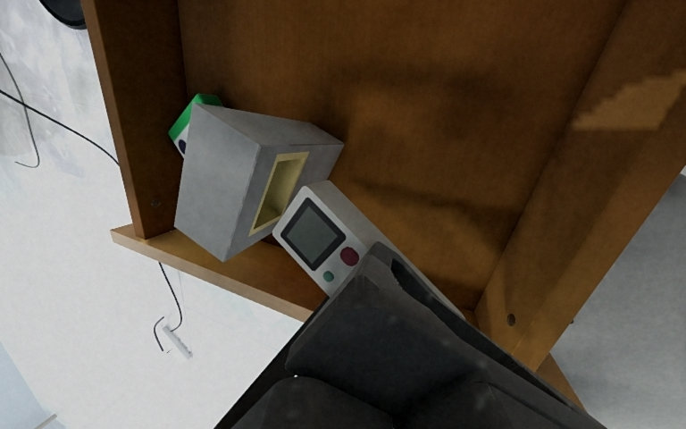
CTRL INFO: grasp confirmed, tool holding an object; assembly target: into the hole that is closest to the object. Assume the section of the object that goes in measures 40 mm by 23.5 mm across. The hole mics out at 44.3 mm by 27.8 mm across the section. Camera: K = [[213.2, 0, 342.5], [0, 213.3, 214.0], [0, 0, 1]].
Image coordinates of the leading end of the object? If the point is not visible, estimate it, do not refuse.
x=299, y=205

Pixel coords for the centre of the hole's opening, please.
x=279, y=193

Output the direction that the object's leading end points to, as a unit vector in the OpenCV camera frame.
[-0.70, -0.71, 0.12]

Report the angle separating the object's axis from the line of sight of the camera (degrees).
73°

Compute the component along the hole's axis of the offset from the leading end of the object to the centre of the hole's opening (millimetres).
14 mm

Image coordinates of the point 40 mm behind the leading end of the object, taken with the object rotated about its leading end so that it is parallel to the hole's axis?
x=356, y=243

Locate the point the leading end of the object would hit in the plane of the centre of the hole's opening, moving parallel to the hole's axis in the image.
x=280, y=193

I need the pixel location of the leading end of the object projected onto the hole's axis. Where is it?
x=298, y=205

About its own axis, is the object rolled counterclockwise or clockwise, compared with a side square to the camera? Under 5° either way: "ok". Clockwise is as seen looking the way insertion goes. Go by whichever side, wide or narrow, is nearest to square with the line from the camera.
Counterclockwise

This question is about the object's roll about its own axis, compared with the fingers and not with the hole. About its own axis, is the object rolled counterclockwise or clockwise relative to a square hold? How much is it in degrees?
Counterclockwise, 8°

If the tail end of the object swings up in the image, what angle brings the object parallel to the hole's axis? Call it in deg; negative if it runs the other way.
12

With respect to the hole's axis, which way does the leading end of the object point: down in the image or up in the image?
Up
